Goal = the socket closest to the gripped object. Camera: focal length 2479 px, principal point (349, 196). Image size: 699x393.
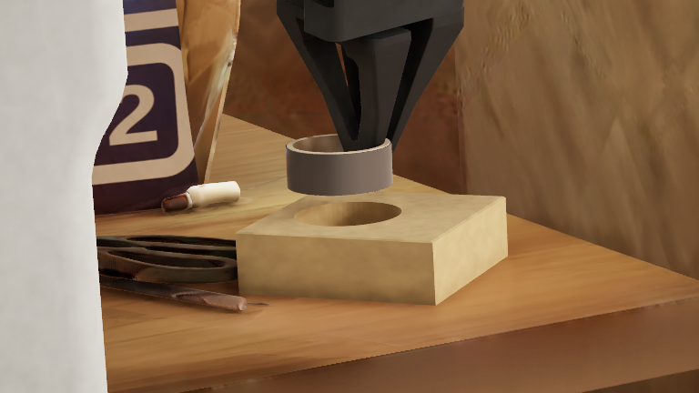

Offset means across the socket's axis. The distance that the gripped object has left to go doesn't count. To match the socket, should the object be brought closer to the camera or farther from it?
Closer
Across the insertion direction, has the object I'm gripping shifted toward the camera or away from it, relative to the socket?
It has shifted away from the camera.
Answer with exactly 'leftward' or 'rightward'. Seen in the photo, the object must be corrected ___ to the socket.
rightward
